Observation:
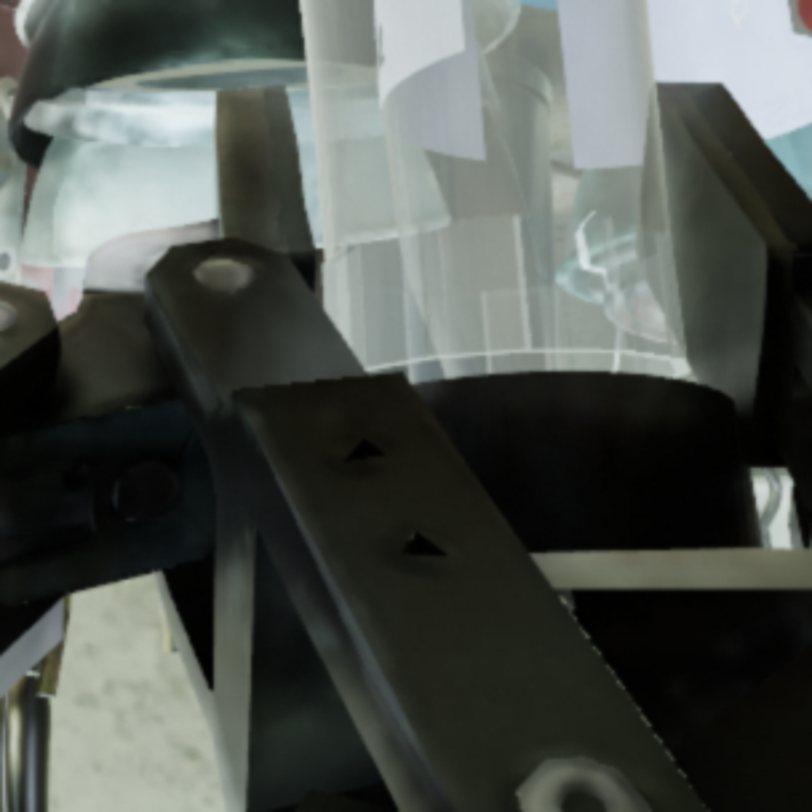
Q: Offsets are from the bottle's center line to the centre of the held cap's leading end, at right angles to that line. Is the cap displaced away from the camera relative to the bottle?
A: No
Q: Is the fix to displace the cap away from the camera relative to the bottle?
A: Yes
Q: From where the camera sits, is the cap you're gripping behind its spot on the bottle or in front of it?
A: In front
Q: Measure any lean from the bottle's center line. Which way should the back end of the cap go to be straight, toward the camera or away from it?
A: Away from the camera, by 6°.
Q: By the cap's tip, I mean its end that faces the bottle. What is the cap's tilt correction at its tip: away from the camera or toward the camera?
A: The tip needs 6° toward the camera.
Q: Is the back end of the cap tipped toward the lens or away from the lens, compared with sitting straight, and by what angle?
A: Toward the lens, 6°
